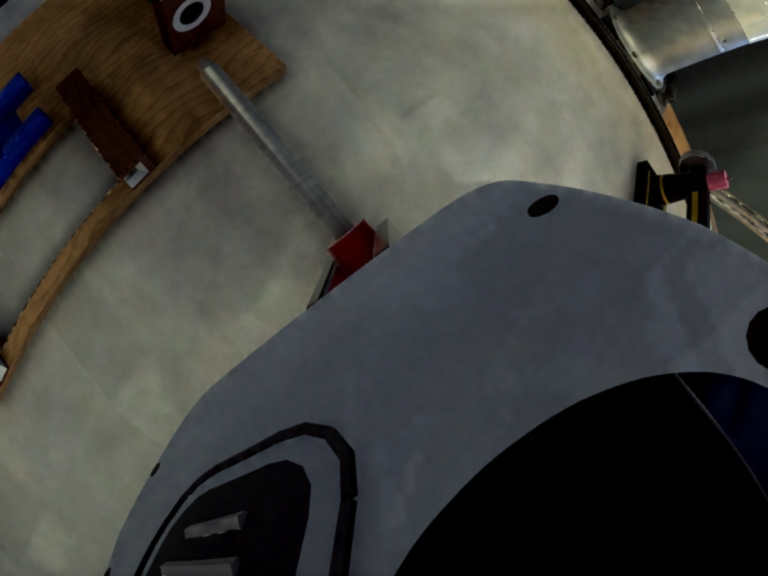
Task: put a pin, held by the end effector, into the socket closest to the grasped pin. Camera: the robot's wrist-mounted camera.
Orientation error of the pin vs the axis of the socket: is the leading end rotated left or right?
Right
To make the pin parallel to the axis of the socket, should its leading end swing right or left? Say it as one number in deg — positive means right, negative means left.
-4
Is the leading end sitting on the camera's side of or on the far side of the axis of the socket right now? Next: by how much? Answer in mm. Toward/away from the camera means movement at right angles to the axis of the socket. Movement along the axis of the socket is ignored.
Camera's side, 7.6 mm
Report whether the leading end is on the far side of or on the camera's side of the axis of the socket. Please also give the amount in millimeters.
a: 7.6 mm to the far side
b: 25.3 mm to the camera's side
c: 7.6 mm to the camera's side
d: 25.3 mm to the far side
c
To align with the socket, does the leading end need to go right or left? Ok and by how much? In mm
Right, 12.3 mm
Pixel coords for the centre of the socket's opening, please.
[191, 13]
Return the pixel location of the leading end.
[200, 60]
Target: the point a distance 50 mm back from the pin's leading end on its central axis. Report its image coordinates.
[268, 141]
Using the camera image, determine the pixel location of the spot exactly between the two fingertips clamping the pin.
[380, 270]
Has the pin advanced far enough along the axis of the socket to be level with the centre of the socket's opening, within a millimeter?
No
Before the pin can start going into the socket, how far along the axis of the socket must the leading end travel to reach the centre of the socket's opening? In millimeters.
31.0 mm
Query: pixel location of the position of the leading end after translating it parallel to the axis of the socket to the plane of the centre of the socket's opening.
[164, 26]
